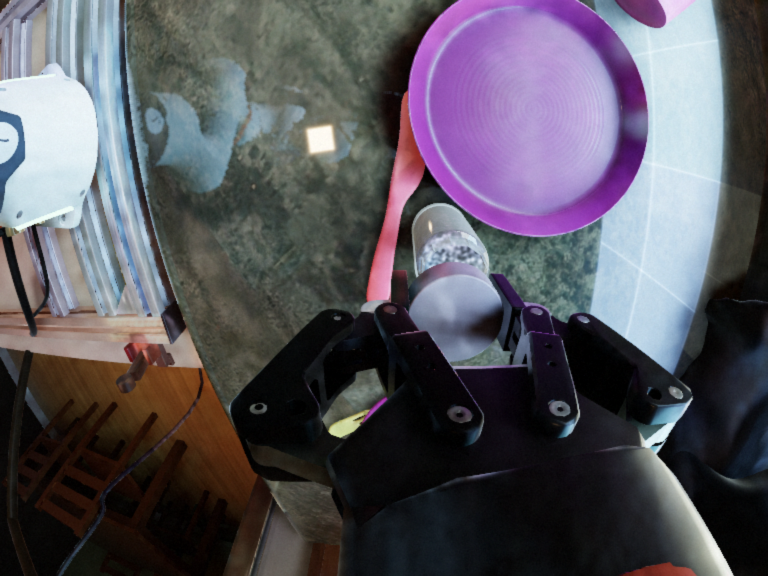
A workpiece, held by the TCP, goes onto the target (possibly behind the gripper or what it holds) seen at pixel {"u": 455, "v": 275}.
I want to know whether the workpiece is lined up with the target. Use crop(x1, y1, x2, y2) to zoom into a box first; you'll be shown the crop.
crop(340, 190, 520, 370)
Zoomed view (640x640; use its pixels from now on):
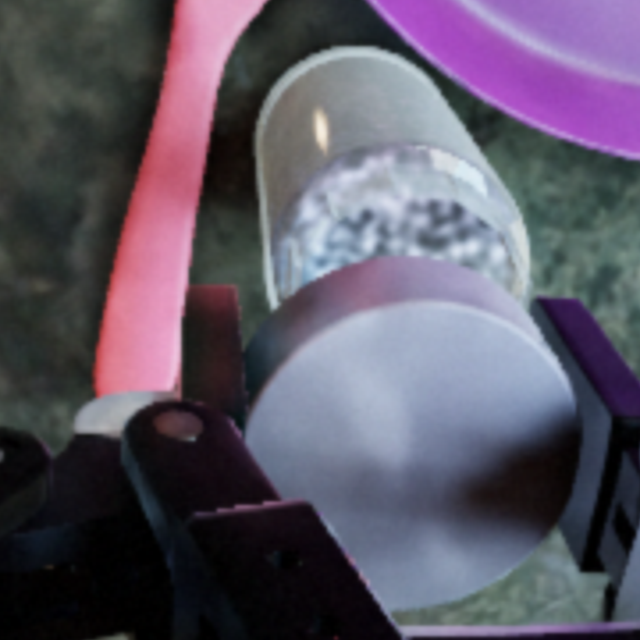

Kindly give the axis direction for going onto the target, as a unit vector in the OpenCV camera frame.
[0.05, -0.43, 0.90]

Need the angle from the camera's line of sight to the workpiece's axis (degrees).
29 degrees

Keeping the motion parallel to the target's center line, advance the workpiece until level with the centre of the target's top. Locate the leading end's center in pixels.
x=372, y=327

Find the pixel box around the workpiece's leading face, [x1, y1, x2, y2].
[229, 255, 552, 548]

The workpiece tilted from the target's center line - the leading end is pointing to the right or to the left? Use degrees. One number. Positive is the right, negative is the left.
-2

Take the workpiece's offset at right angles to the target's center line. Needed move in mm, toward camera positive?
1.7 mm

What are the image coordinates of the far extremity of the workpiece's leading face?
x=431, y=540

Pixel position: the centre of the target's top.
x=410, y=305

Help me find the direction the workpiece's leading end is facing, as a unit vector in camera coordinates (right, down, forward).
[0.02, -0.41, 0.91]
